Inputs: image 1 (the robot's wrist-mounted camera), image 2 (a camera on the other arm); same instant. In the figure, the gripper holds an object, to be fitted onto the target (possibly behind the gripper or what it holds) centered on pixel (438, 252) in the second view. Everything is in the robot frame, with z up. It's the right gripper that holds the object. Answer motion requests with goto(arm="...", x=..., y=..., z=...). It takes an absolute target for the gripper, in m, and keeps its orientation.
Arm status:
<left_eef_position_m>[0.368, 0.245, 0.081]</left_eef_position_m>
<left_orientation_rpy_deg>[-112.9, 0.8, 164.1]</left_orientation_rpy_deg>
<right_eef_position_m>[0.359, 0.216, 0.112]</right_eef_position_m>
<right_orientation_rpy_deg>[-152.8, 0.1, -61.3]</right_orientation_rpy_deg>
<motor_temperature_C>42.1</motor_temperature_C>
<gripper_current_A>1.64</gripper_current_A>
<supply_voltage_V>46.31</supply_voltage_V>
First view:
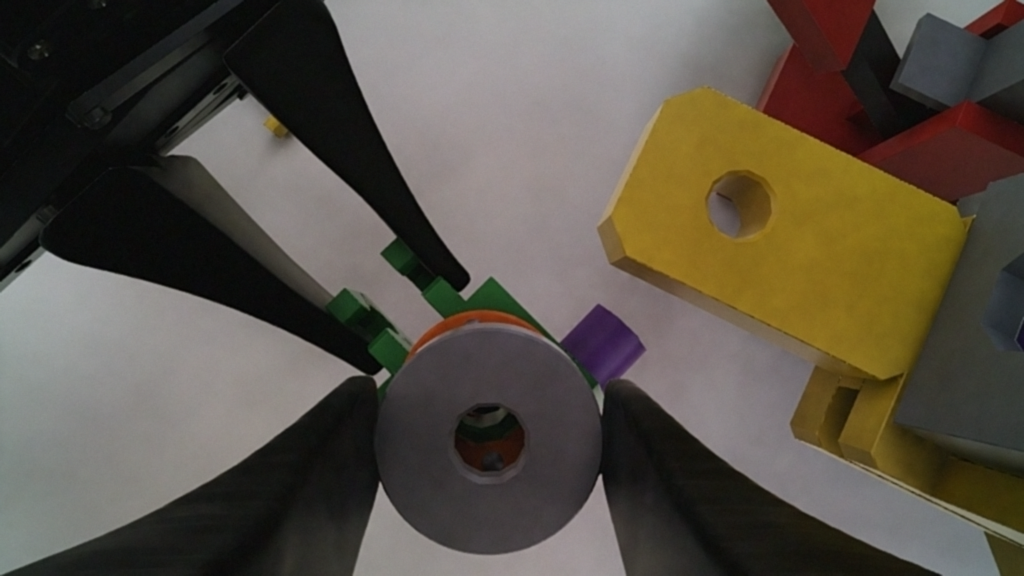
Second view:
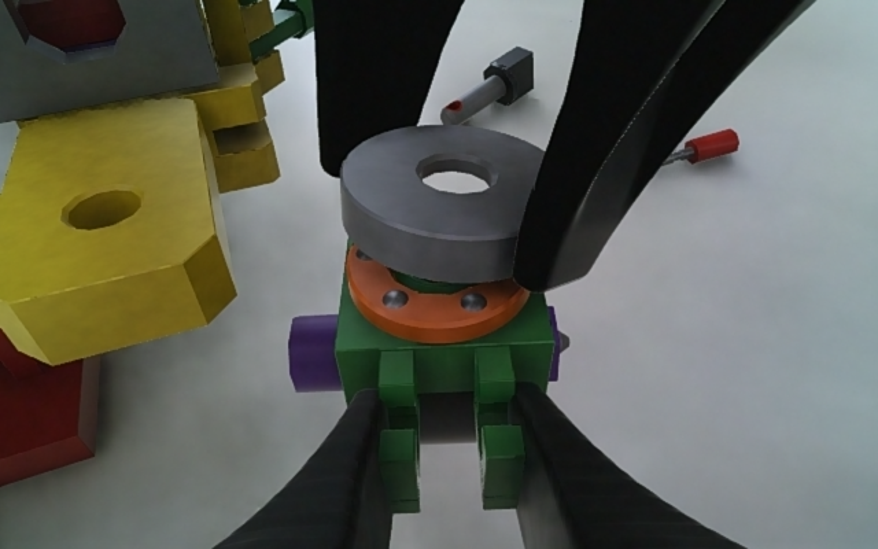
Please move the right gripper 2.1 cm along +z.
goto(arm="right", x=0.359, y=0.216, z=0.133)

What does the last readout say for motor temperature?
42.1 C

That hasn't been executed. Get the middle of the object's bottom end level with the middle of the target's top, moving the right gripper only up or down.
goto(arm="right", x=0.359, y=0.216, z=0.107)
